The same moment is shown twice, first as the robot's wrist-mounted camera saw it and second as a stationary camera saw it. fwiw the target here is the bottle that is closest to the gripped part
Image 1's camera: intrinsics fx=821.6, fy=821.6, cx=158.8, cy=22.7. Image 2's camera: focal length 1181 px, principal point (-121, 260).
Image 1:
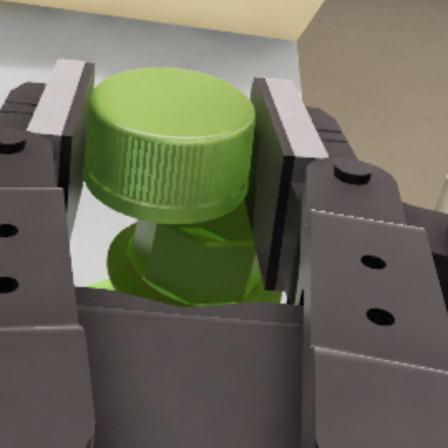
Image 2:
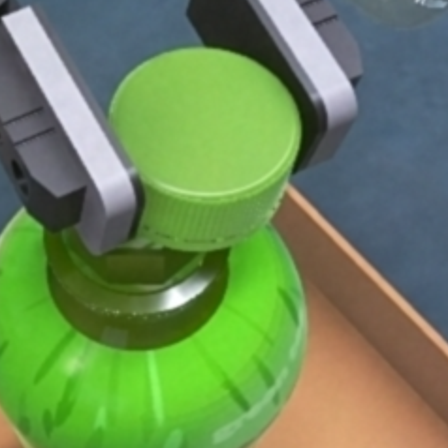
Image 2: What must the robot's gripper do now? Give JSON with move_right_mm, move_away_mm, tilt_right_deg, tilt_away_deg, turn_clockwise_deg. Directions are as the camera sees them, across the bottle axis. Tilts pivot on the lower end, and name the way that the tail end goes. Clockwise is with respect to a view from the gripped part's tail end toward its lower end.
{"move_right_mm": -8.9, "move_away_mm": -2.7, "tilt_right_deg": -5, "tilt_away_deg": -3, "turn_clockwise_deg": 0}
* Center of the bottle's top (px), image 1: (210, 206)
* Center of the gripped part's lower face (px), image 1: (165, 176)
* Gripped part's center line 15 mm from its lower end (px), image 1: (172, 103)
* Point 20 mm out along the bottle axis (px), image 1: (234, 110)
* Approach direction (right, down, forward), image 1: [-0.18, 0.92, 0.35]
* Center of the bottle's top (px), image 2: (136, 194)
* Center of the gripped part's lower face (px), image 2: (190, 172)
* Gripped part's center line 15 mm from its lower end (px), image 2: (203, 122)
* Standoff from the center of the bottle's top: 3.4 mm
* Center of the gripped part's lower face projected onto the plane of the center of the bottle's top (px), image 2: (190, 182)
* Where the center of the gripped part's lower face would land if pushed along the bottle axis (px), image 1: (162, 192)
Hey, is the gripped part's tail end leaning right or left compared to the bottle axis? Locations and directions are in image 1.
Left
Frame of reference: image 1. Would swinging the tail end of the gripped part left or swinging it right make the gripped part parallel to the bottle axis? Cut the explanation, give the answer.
Right
